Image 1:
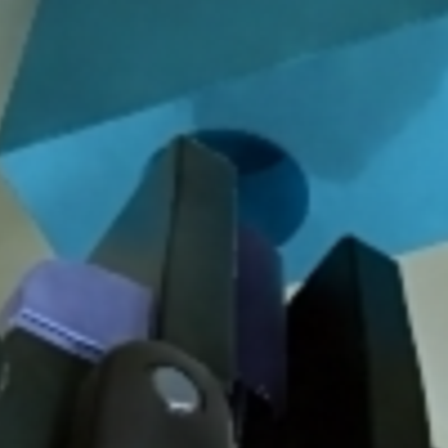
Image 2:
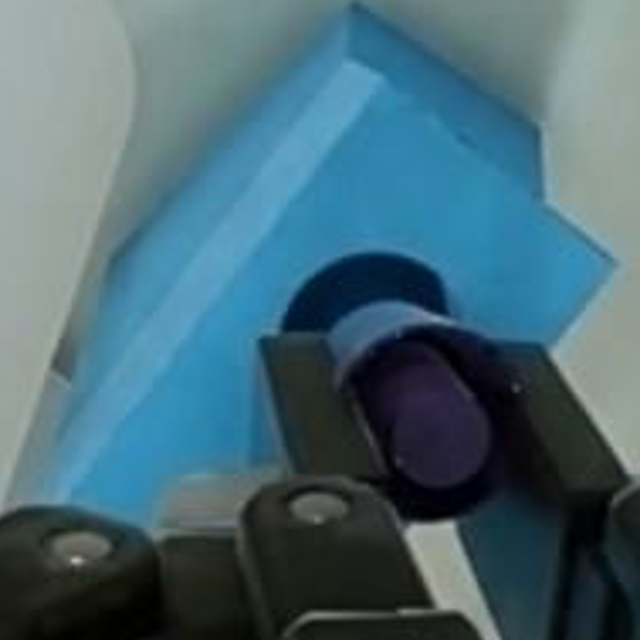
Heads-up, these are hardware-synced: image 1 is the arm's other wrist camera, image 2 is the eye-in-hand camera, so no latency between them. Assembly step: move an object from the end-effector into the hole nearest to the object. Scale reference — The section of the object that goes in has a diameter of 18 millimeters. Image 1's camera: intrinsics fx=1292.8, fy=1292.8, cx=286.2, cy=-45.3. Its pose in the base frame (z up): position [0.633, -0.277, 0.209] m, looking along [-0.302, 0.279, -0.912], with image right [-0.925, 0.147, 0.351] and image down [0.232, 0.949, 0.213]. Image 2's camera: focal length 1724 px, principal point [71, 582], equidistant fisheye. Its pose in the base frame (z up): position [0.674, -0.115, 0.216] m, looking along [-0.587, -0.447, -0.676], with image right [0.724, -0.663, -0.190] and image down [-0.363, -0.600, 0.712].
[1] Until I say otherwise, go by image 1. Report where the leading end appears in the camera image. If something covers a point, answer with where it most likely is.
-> [219, 266]

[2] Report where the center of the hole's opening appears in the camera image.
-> [223, 197]

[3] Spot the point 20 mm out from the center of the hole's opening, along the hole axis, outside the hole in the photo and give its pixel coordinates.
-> [213, 317]

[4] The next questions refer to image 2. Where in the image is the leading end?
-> [387, 374]

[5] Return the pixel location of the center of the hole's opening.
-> [375, 348]

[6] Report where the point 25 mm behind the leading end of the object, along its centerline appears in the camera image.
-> [435, 431]

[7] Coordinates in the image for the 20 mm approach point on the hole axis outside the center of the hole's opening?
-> [399, 392]

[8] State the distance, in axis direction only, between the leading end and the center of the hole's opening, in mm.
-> 12.0 mm

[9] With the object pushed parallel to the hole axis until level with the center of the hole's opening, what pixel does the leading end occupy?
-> [374, 349]

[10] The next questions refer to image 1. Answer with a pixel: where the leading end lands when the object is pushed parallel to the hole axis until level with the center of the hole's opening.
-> [224, 197]

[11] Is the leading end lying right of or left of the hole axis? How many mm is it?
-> right, 0.2 mm

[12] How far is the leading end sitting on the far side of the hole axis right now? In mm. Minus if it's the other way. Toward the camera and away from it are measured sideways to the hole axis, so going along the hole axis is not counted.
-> 0.0

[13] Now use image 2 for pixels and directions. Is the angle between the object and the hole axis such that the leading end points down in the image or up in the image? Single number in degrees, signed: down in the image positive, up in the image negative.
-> 2

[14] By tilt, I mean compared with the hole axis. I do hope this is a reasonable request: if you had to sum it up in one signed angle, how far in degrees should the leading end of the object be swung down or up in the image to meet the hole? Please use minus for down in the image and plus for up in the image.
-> +2°

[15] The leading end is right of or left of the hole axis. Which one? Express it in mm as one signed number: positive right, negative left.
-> -0.1
